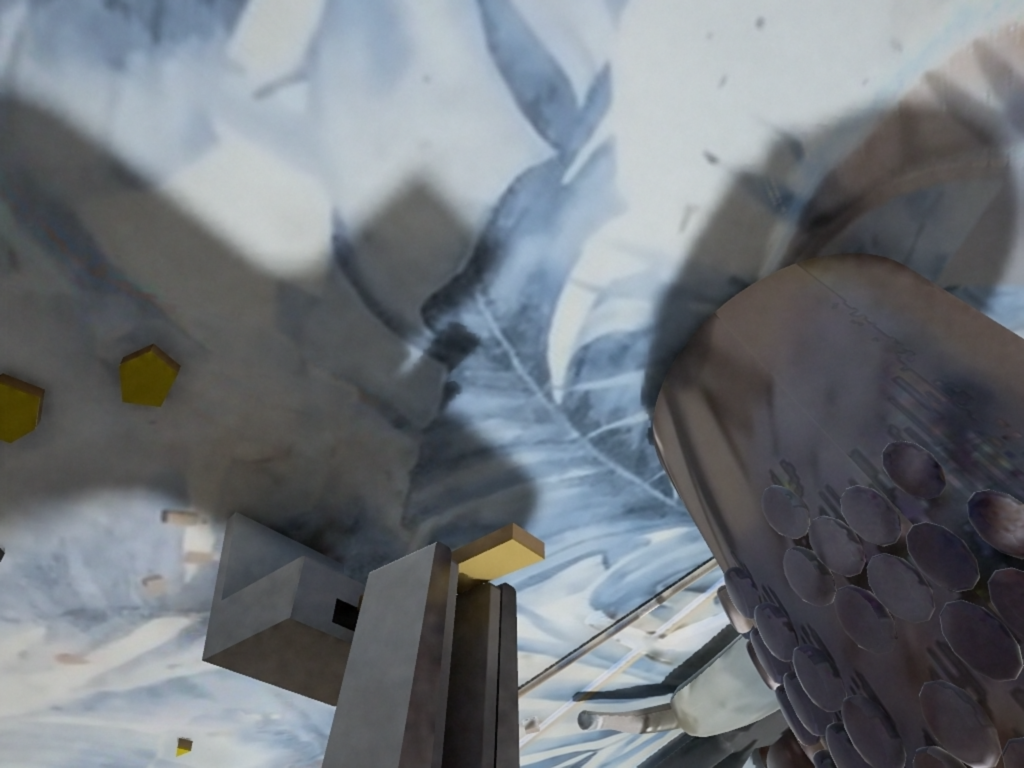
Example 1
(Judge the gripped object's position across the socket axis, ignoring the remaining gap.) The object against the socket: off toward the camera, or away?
away
